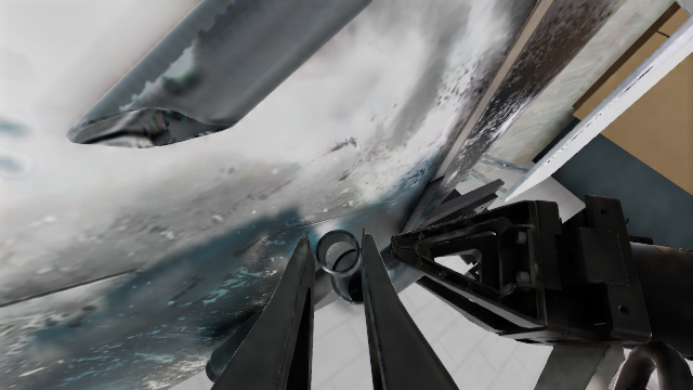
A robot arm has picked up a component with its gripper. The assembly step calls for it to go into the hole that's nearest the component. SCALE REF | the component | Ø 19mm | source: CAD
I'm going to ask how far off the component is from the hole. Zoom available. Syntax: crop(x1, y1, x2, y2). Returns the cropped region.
crop(270, 180, 420, 330)
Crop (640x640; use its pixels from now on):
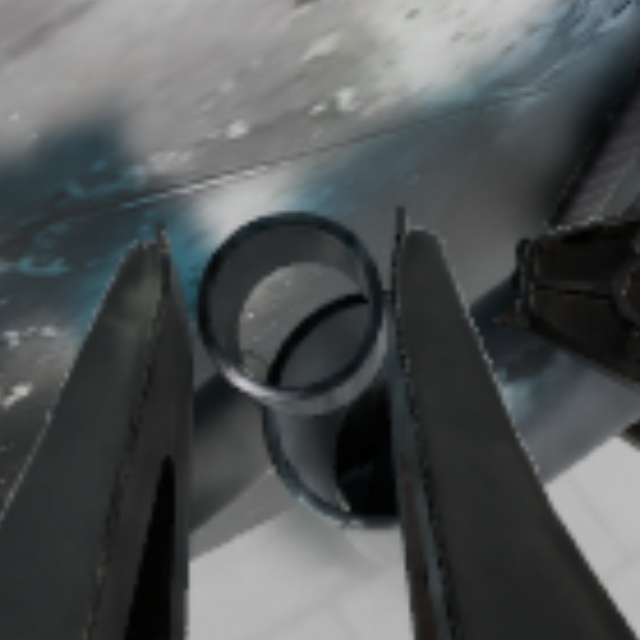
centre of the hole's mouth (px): [378, 405]
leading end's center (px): [306, 332]
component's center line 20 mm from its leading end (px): [292, 308]
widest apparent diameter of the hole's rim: 212 px
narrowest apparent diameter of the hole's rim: 206 px
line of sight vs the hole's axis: 12°
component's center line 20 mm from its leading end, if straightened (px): [278, 284]
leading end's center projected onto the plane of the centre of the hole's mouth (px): [308, 336]
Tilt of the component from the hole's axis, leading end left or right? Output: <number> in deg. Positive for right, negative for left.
-4
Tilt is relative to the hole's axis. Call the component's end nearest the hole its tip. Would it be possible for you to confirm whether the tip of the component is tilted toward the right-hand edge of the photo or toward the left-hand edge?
It is tilted toward the left-hand edge.
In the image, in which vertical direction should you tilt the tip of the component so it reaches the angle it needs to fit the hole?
Down
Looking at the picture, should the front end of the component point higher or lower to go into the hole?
lower
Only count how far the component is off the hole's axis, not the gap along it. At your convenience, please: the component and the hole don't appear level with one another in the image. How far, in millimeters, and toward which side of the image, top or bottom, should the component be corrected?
Toward the bottom, 8.4 mm
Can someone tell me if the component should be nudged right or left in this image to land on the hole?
It should be nudged right.
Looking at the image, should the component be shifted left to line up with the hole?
No
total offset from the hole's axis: 11.8 mm
